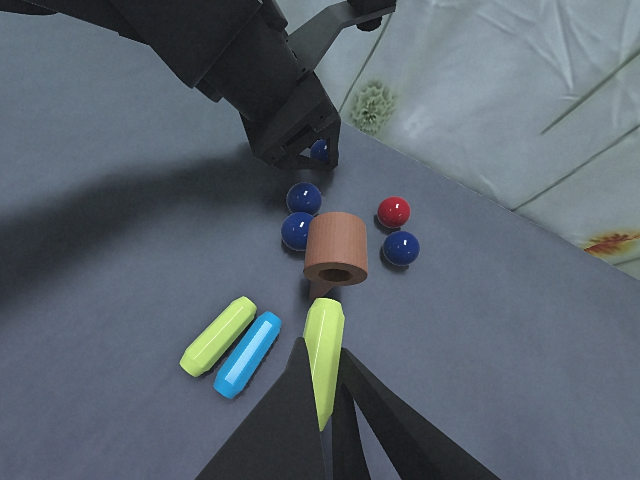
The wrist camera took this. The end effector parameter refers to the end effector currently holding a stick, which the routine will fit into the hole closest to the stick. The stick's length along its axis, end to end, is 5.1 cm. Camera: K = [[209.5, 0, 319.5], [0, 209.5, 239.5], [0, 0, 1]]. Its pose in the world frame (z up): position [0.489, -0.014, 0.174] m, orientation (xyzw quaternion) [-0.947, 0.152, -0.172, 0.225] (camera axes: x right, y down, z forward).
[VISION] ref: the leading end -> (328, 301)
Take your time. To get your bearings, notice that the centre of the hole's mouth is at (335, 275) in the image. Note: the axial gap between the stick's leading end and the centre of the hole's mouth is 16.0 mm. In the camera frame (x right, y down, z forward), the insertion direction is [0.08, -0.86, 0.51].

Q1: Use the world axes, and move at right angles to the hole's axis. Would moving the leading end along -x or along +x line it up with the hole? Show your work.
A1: Move right ≈ 3.1 mm, along [0.85, -0.43, 0.29]
Move to the far side ≈ 2.7 mm, along [0.26, -0.13, -0.96]
x: 3.1 × 0.85 + 2.7 × 0.26 = 3.3 mm
Answer: +x

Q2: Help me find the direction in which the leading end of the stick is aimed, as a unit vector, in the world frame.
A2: [0.55, 0.84, 0.03]

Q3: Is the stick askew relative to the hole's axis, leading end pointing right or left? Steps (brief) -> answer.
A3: Leading end at (328, 301)
30 mm back along its center line: (317, 366)
If it were straight, that would be at (324, 367)
The difference has a component of 7.5 px left
At about 2.18 px/mm, that's 7.5 / 2.18 = 3.4 mm
Its back end leans asin(3.4 / 30) = 7° that way, so its leading end points right
Answer: right

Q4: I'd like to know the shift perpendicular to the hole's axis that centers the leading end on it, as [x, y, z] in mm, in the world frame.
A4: [3.4, -1.7, -1.7]

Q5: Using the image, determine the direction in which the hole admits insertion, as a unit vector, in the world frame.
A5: [0.45, 0.89, 0.00]

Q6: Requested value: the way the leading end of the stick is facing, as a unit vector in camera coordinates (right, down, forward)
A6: [0.19, -0.84, 0.50]

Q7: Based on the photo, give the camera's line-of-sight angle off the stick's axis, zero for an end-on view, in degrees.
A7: 76°

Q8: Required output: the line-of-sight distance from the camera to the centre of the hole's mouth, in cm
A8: 12.4 cm

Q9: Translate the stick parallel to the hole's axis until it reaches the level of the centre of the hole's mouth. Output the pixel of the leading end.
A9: (329, 273)
